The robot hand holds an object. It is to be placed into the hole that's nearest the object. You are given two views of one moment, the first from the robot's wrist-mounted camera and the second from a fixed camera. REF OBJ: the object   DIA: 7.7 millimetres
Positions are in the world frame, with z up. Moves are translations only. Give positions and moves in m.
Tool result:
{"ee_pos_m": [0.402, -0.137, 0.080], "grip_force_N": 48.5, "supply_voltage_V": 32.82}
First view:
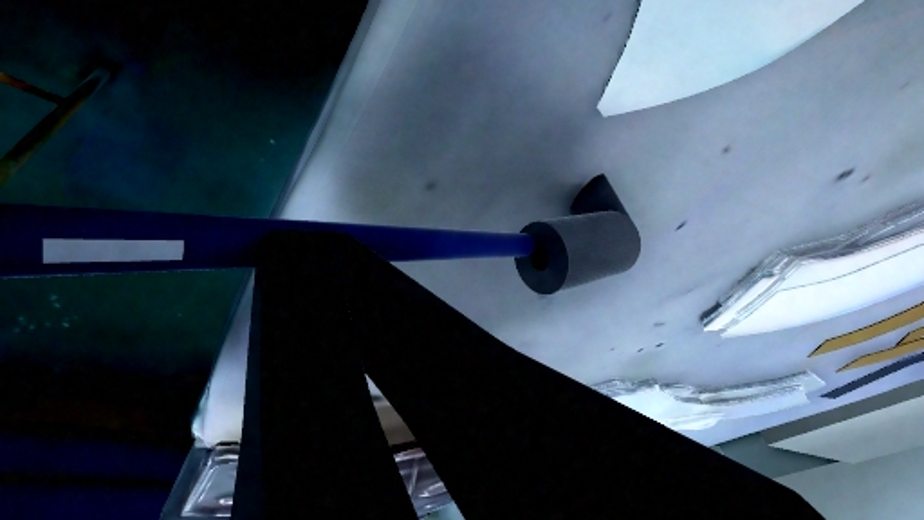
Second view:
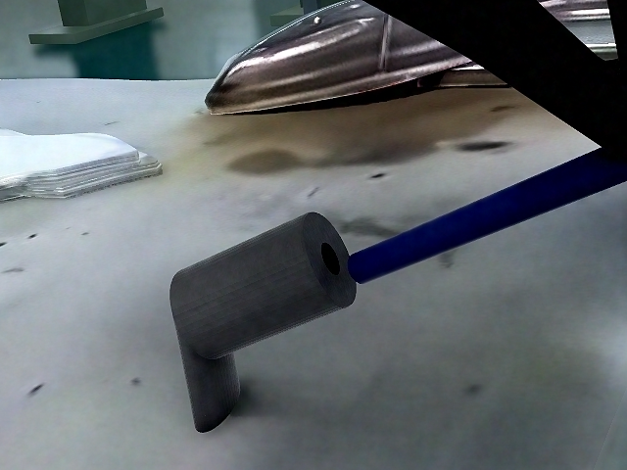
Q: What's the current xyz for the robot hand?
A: [0.402, -0.137, 0.080]
